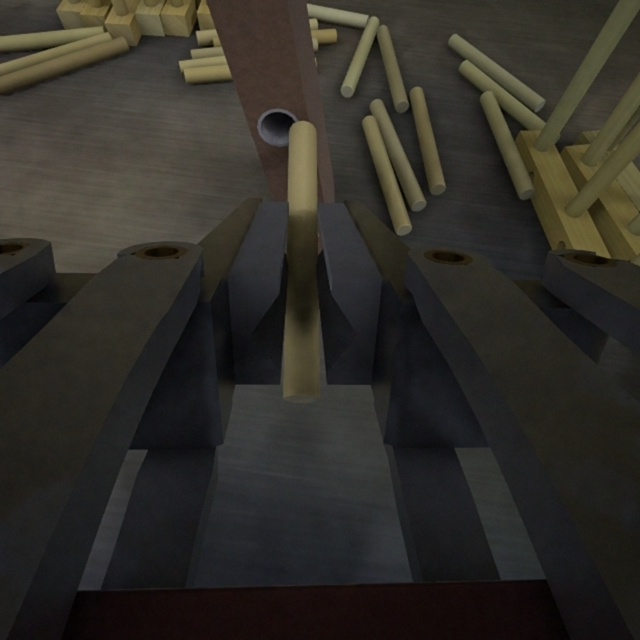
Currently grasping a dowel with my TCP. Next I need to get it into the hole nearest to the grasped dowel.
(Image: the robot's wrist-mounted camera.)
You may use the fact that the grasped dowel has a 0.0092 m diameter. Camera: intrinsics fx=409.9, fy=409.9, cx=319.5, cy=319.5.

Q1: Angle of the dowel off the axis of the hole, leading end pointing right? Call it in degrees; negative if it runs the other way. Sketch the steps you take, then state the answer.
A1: Leading end at (302, 131)
50 mm back along its center line: (302, 255)
If it were straight, that would be at (301, 247)
The difference has a component of 1.7 px right
At about 3.43 px/mm, that's 1.7 / 3.43 = 0.5 mm
Its back end leans asin(0.5 / 50) = 1° that way, so its leading end points left
Final answer: -1

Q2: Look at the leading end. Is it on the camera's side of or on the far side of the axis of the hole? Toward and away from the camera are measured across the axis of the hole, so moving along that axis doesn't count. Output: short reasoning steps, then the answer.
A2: Leading end at (302, 131), hole at (279, 128)
Gap along the axis ≈ 2.0 mm
Pushed straight in, it lands at (302, 127)
Its miss has a component of 2.6 px towards the camera
Scale that way ≈ 2.53 px/mm
Offset = 2.6 / 2.53 = 1.0 mm
Final answer: camera's side

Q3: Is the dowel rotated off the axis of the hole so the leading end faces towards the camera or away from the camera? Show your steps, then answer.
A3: If it were straight, the dowel would be seen about 38° from end-on
It's seen about 42° from end-on
Its back end leans 42 - 38 = 4° away from the camera, so its leading end points towards the camera
Final answer: towards

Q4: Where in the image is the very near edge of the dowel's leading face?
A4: (303, 120)

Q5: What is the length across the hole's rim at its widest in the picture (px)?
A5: 37

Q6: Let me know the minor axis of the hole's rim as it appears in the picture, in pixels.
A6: 32

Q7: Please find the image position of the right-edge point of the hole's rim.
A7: (297, 129)

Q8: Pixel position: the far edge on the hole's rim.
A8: (278, 144)

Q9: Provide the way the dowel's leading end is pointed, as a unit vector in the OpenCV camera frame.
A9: [-0.01, -0.92, 0.40]
